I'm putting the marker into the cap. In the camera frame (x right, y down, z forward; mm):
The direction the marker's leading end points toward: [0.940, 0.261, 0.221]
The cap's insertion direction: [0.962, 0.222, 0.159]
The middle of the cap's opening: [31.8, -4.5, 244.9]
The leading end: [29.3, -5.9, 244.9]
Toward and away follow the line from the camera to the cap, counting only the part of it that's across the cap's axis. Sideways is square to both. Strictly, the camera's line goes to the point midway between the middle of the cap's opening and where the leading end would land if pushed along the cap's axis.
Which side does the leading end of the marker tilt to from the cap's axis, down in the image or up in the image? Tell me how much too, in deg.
down, 2.6°
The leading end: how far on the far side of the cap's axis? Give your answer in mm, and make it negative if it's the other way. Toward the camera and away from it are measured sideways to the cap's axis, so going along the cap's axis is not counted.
0.5
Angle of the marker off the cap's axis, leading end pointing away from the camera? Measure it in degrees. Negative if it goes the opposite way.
3.5
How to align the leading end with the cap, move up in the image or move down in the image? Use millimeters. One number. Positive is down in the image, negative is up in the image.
0.8
